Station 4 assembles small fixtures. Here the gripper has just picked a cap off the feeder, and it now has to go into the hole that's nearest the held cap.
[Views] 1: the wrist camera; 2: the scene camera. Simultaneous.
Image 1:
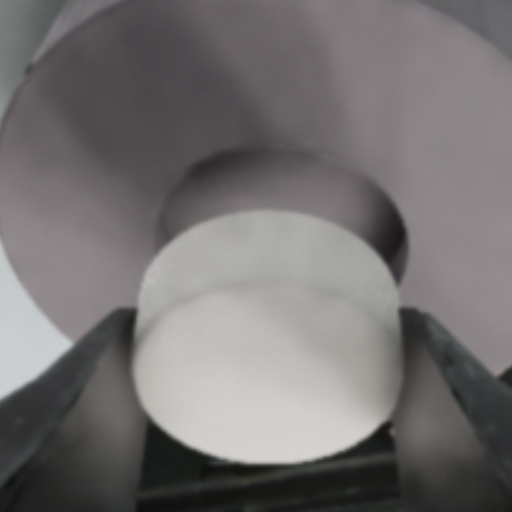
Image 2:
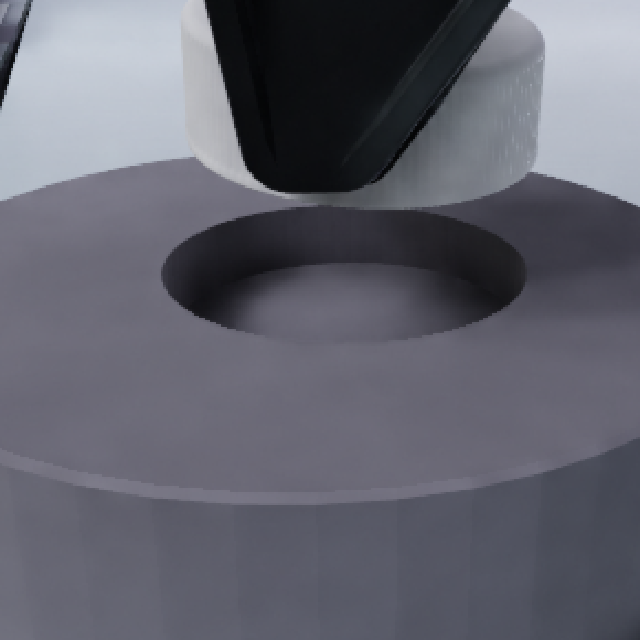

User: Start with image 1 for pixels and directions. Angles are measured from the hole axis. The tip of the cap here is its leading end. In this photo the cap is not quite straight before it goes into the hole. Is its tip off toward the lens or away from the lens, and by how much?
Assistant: Away from the lens, 2°

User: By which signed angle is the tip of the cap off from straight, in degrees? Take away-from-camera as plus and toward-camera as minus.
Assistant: +2°

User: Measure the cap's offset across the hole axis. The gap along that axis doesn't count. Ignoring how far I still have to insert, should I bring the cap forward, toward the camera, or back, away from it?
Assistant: I should bring it back.

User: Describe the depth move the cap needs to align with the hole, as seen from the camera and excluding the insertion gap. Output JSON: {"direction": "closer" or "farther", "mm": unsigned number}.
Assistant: {"direction": "farther", "mm": 2}

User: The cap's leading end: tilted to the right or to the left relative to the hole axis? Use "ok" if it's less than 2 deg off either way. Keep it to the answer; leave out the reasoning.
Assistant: left

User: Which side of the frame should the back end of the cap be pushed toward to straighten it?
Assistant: Left
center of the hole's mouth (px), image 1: [278, 249]
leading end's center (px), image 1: [268, 311]
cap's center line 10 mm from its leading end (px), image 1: [267, 355]
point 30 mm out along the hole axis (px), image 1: [259, 376]
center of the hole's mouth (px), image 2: [353, 264]
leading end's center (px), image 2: [370, 137]
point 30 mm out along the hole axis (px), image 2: [352, 40]
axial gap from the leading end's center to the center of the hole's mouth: 18 mm
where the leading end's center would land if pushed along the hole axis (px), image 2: [370, 266]
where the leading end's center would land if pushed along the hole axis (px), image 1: [279, 240]

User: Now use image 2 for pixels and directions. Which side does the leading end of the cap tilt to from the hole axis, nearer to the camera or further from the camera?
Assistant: further

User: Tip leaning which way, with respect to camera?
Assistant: Away from the camera.
